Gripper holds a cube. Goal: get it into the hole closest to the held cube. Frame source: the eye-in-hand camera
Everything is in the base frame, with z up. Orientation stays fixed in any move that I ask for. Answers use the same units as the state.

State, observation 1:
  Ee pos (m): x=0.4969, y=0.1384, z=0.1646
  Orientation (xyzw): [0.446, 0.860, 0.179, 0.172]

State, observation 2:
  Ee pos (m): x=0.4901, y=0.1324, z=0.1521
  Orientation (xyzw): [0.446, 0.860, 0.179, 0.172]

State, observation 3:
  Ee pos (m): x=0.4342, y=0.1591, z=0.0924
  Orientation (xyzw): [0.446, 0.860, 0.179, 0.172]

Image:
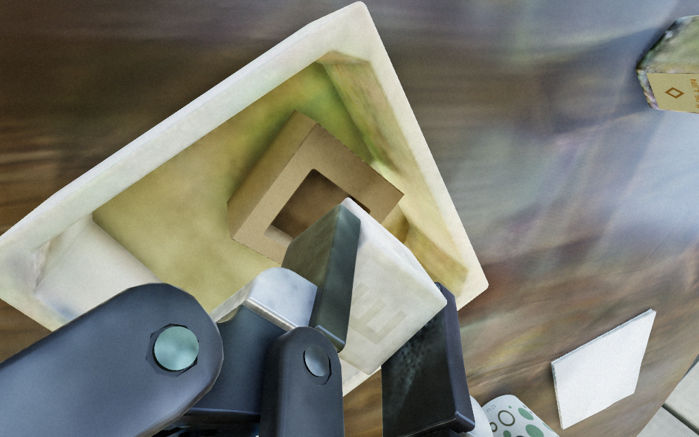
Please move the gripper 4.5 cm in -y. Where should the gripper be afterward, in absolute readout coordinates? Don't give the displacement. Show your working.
Now at x=0.4342, y=0.1591, z=0.0924
Move by x=0.0000, y=-0.0450, z=0.0000
x: 0.4342 + 0.0000 = 0.4342
y: 0.1591 - 0.0450 = 0.1141
z: 0.0924 + 0.0000 = 0.0924
Final answer: x=0.4342, y=0.1141, z=0.0924
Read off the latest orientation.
[0.446, 0.860, 0.179, 0.172]
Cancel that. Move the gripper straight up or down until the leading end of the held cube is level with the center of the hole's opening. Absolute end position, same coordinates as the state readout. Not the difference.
x=0.4342, y=0.1591, z=0.0619
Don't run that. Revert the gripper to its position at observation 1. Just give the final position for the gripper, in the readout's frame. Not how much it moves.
x=0.4969, y=0.1384, z=0.1646
